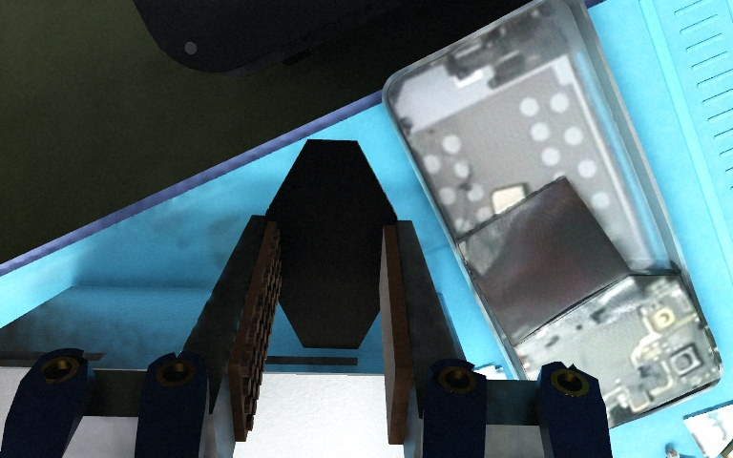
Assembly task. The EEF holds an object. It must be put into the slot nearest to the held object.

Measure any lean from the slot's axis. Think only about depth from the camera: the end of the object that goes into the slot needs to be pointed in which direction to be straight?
Toward the camera
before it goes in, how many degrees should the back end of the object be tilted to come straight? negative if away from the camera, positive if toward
-16.4°
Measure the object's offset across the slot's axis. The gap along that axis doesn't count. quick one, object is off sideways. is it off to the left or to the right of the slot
to the right
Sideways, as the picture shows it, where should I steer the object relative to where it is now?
Further left
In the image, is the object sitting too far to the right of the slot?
Yes
